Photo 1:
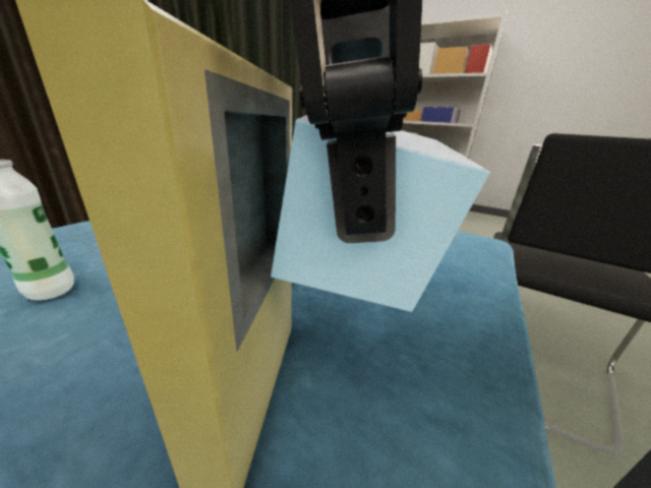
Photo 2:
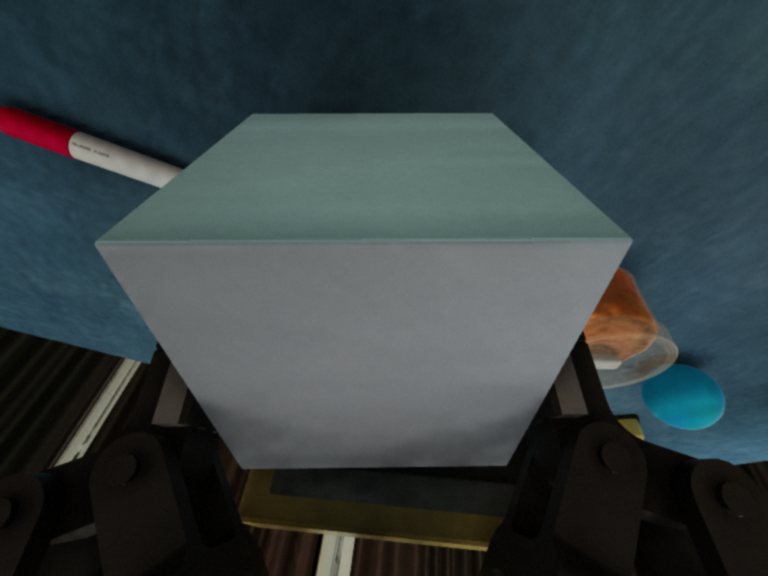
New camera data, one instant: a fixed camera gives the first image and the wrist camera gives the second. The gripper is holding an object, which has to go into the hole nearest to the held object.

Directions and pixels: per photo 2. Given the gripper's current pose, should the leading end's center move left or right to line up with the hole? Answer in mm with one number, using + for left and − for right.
-18.0
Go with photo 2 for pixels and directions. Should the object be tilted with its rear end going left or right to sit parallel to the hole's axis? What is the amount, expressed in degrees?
Right, 2 degrees
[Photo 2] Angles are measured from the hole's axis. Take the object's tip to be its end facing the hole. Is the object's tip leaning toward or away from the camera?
It's leaning toward the camera.
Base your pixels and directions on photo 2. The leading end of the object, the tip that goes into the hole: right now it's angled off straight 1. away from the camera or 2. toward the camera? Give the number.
2
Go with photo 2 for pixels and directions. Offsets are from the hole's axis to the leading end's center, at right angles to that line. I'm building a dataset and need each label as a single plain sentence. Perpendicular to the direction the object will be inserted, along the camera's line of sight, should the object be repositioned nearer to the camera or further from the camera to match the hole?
It should be repositioned further from the camera.
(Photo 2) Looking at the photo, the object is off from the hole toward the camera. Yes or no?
Yes
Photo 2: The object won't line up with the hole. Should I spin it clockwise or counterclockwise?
Spin it 5° clockwise.
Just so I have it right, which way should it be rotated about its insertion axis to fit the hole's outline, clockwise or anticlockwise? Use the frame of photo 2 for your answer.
Clockwise
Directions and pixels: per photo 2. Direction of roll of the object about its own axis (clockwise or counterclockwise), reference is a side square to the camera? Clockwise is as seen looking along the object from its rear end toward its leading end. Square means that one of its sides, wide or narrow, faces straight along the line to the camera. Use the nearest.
Clockwise
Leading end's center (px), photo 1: (297, 185)
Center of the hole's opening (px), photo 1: (268, 203)
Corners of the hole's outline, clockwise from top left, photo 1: (224, 110), (286, 117), (286, 243), (243, 320)
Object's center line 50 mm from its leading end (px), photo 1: (390, 209)
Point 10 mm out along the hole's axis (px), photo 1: (289, 205)
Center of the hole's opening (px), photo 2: (426, 364)
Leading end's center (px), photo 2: (375, 361)
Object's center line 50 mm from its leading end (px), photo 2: (372, 234)
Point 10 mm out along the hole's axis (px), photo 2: (429, 350)
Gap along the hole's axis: 10.1 mm
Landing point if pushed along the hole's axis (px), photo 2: (376, 374)
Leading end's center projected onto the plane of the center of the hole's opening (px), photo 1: (277, 183)
